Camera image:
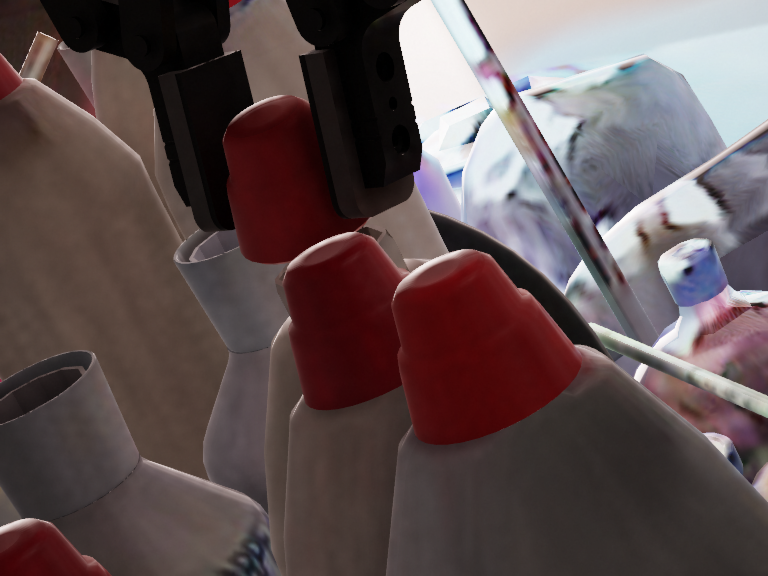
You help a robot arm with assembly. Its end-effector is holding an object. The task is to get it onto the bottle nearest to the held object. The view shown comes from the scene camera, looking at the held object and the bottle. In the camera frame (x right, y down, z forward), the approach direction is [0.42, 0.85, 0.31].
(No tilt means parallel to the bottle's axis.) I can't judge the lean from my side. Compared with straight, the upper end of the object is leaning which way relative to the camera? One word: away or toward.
toward
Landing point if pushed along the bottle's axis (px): (330, 256)

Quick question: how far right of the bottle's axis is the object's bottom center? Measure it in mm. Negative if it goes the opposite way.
-0.1
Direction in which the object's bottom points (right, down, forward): [0.38, 0.81, 0.45]
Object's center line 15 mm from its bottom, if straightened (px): (283, 163)
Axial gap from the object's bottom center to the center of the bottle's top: 9.1 mm
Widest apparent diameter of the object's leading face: 156 px
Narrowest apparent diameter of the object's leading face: 65 px

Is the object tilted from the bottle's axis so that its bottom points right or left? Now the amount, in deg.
1° left
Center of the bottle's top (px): (330, 255)
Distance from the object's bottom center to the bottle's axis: 0.3 mm
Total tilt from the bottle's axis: 9°
